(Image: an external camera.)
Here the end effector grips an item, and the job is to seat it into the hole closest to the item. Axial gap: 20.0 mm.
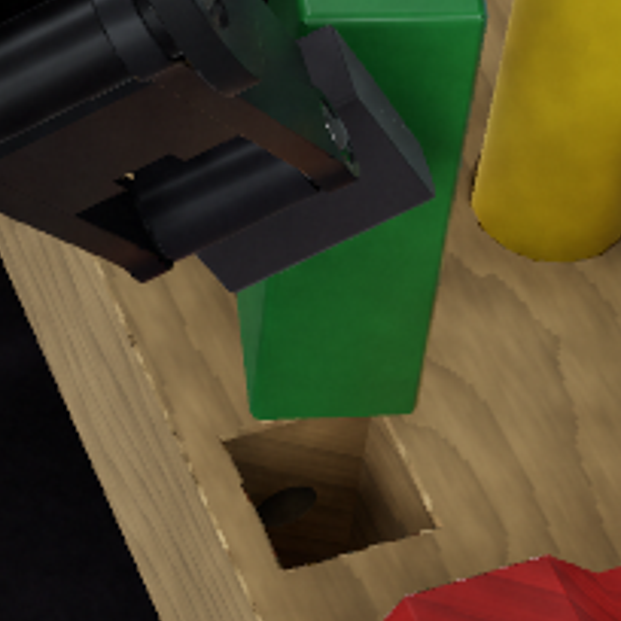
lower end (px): [325, 355]
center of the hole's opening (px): [330, 481]
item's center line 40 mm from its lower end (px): [367, 63]
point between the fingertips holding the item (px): [290, 109]
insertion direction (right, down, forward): [-0.12, 0.58, 0.80]
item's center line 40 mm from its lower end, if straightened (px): [373, 62]
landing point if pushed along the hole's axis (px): [304, 481]
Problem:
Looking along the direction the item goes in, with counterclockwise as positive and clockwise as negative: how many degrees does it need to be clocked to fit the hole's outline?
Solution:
16°
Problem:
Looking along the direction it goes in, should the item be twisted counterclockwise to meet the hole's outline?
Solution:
Yes.
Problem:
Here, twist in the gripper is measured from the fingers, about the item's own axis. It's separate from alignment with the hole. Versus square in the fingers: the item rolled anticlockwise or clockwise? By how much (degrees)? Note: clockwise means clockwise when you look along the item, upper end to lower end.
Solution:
clockwise, 9°
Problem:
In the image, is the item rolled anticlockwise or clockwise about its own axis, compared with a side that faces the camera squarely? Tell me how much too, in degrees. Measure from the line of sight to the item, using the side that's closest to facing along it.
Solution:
anticlockwise, 13°
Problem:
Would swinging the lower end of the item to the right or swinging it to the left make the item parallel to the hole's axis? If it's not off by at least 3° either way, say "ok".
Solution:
ok
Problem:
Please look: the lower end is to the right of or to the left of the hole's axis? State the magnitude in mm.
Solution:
left, 2 mm
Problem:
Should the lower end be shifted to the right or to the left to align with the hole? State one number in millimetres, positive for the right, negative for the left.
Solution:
2
